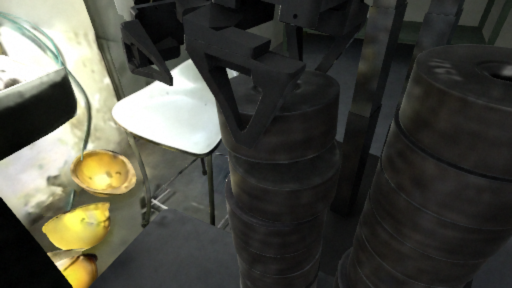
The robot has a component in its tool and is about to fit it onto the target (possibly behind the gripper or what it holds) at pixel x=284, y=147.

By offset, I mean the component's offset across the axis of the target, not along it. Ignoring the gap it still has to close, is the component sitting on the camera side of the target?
No
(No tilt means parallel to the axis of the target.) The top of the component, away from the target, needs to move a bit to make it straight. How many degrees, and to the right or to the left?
3° to the right
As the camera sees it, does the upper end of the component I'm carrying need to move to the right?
Yes
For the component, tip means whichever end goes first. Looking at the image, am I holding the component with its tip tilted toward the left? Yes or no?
No
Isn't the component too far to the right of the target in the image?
No
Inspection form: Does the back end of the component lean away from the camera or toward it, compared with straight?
The back end leans 5° away from the camera.
